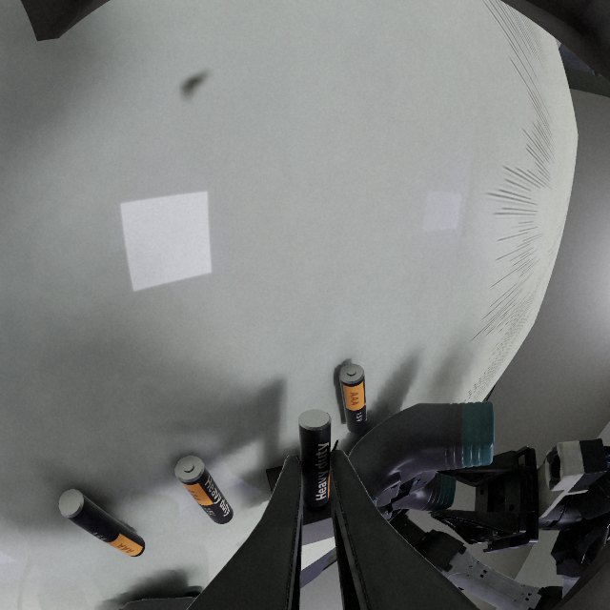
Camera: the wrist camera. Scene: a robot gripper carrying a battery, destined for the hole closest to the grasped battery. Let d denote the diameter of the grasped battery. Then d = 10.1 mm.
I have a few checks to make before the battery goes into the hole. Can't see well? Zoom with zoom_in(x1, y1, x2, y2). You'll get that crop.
zoom_in(270, 430, 370, 530)
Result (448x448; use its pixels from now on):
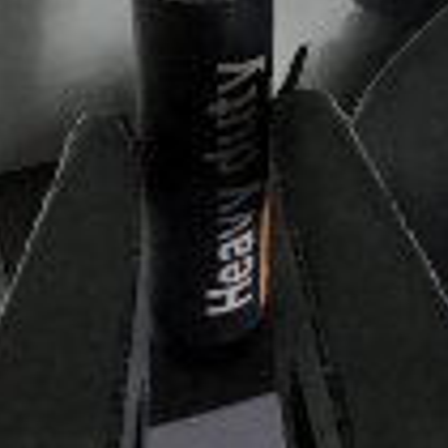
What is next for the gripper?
Tilt the battery's back end 12° nearer to the camera, pivoting on its leading end. Then push it straight in.
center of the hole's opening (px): (207, 317)
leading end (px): (207, 309)
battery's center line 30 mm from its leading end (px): (204, 88)
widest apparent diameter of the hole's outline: 121 px
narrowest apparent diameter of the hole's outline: 104 px
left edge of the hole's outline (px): (146, 316)
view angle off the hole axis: 22°
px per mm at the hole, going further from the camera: 9.7
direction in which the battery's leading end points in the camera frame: [0.03, 0.95, 0.32]
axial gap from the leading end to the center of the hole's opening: 1.3 mm
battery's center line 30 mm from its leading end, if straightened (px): (209, 154)
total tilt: 12°
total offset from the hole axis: 0.3 mm
